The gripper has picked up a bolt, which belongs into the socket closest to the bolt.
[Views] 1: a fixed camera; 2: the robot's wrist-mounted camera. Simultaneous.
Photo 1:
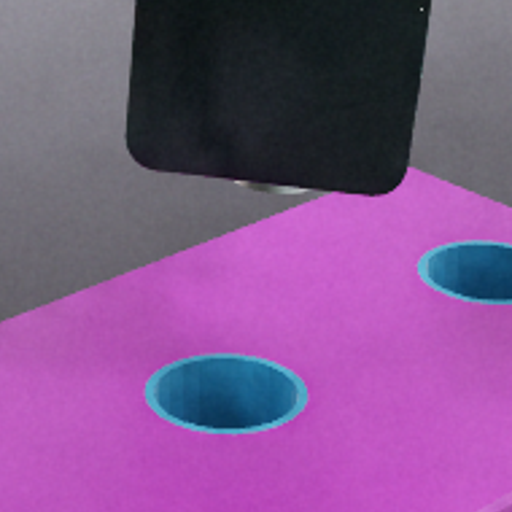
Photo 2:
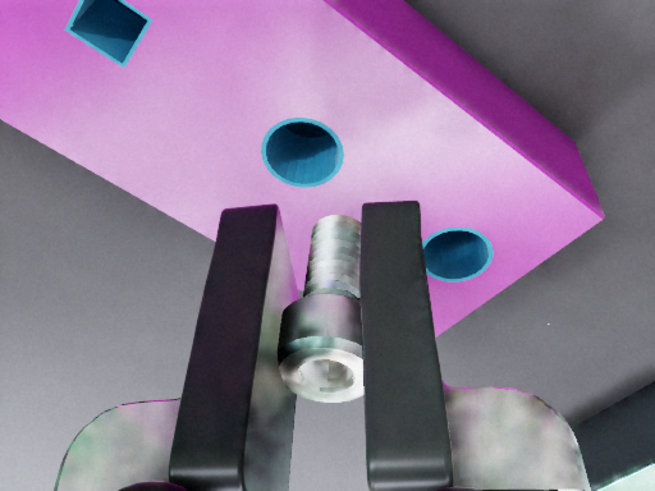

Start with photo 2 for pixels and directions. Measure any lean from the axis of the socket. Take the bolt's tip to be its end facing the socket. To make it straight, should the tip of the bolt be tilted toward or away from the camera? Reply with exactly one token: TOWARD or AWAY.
AWAY
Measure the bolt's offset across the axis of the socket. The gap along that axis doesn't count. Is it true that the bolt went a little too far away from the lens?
Yes
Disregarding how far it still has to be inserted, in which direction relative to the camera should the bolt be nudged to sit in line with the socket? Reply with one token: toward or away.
toward
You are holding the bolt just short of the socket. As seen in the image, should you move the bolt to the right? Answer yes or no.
No
